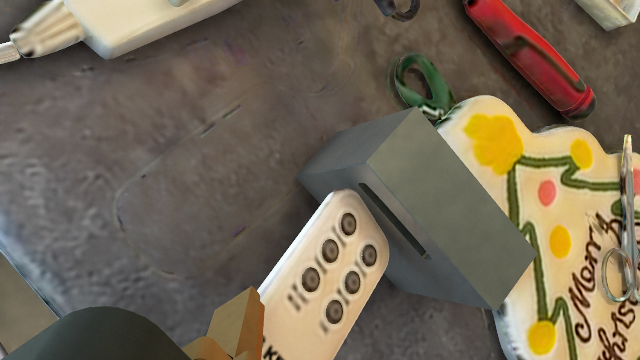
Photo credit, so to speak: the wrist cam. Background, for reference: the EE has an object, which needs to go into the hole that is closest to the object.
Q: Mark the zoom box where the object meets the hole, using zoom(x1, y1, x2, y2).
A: zoom(190, 40, 510, 360)
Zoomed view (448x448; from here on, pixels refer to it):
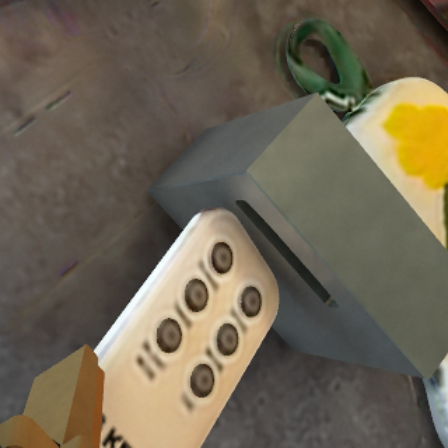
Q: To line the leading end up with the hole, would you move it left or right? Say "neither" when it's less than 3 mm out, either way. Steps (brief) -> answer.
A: Leading end at (250, 246), hole at (288, 255)
Gap along the axis ≈ 1.7 mm
Pushed straight in, it lands at (254, 241)
Its miss has a component of 34.4 px left
Scale that way ≈ 3.89 px/mm
Offset = 34.4 / 3.89 = 8.8 mm
Answer: Right
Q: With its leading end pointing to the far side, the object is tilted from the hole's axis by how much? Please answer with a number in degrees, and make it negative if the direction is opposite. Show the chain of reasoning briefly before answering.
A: If it were straight, the object would be seen about 70° from end-on
It's seen about 54° from end-on
Its back end leans 70 - 54 = 16° to the near side, so its leading end points to the far side
Answer: 16
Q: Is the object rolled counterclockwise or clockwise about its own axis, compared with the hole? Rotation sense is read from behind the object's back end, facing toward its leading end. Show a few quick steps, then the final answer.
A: Across its leading end, its midline runs from (224, 205) to (275, 285)
Matched to the hole, that would run from (215, 207) to (284, 283)
So it's rolled about 13° clockwise
Answer: Clockwise
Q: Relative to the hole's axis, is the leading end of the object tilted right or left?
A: Left
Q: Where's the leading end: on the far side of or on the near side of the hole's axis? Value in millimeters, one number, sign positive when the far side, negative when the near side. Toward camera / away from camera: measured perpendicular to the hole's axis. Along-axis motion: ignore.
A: 8.9
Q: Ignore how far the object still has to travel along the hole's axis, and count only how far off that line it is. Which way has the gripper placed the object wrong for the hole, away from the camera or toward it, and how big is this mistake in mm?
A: Away from the camera, 8.9 mm.
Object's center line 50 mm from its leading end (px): (152, 394)
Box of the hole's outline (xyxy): [236, 200, 337, 308]
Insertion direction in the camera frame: [0.65, -0.69, 0.33]
